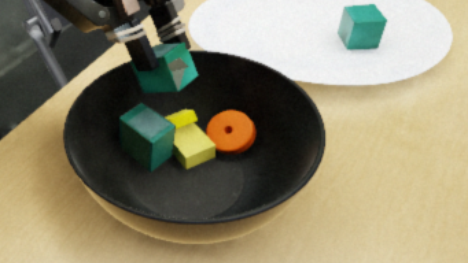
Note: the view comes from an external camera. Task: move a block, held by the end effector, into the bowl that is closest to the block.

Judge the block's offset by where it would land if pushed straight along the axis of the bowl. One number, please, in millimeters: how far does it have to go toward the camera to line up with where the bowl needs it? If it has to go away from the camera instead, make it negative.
+23.3 mm
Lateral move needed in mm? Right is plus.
4.2 mm
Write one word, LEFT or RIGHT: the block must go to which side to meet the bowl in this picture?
RIGHT
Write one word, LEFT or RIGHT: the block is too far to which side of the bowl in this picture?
LEFT
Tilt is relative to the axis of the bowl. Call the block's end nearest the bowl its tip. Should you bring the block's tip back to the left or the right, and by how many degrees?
The left, 16°
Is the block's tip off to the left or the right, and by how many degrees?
The right, 16°
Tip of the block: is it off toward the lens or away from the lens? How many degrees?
Toward the lens, 18°
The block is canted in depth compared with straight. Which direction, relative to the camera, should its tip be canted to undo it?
Away from the camera
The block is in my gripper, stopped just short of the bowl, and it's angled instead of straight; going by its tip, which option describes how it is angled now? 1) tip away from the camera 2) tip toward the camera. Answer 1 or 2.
2
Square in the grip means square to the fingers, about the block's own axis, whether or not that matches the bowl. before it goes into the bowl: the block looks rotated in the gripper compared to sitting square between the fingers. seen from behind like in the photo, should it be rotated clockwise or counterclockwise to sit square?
clockwise
